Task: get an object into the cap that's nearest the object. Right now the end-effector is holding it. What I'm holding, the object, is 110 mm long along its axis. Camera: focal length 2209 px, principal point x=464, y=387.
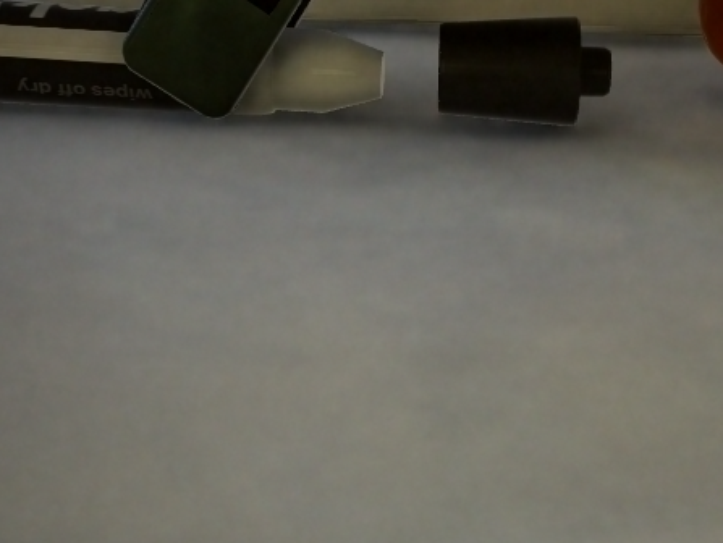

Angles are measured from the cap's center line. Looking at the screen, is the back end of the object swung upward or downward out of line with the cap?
upward
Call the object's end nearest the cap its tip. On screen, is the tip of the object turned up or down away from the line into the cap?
down
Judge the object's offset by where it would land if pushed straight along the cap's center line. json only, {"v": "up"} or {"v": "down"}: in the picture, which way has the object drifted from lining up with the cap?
{"v": "down"}
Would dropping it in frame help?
No
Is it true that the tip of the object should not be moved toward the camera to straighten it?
Yes
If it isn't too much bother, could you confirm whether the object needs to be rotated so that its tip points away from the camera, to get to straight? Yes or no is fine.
Yes
